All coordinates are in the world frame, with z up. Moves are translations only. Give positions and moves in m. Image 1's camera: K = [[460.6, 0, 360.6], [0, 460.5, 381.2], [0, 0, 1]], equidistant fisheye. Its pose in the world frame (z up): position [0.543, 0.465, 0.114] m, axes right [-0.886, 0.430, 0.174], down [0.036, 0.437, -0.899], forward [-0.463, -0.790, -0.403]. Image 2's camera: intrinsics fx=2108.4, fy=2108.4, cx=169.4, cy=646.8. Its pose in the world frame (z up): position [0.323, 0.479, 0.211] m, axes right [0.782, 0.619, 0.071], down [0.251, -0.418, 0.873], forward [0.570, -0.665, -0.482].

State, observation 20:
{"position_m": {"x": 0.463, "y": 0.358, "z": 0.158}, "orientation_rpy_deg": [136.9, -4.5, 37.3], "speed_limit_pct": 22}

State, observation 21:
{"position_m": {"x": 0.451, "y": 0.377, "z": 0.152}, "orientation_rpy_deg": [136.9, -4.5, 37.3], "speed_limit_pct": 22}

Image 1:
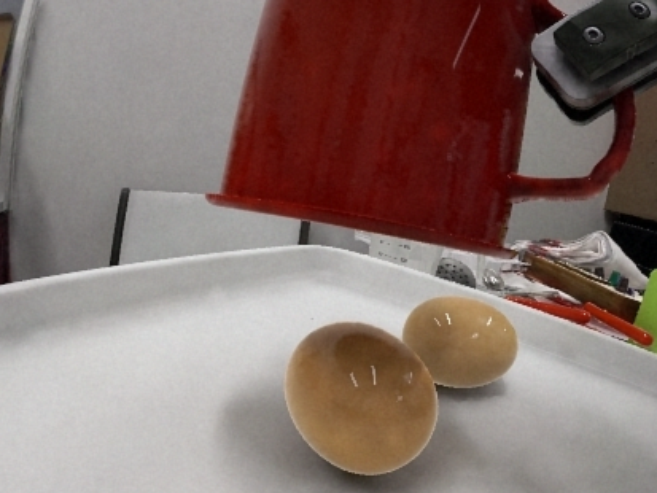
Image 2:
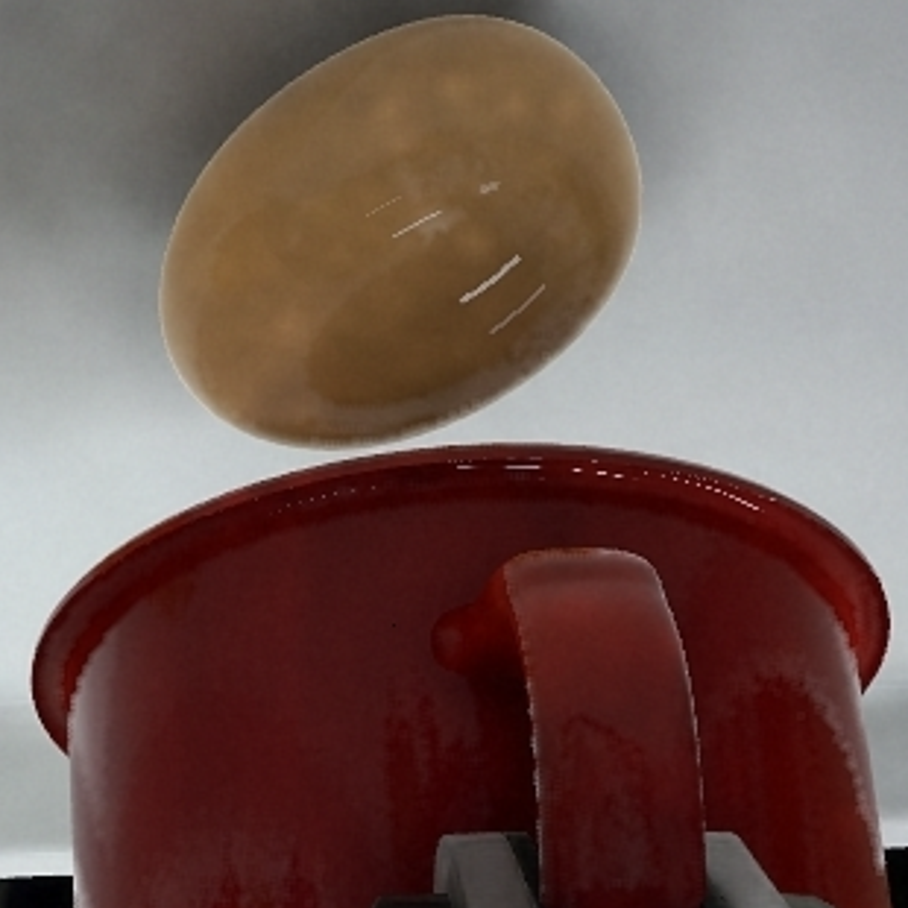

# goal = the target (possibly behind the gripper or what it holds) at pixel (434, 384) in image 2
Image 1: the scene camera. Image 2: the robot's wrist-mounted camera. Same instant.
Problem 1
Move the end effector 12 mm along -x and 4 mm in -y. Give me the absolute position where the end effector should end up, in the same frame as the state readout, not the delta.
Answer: {"x": 0.439, "y": 0.373, "z": 0.152}
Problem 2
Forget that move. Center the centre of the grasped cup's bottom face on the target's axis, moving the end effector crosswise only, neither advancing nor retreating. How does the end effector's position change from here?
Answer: {"x": -0.005, "y": 0.009, "z": 0.000}
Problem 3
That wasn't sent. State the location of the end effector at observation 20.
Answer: {"x": 0.463, "y": 0.358, "z": 0.158}
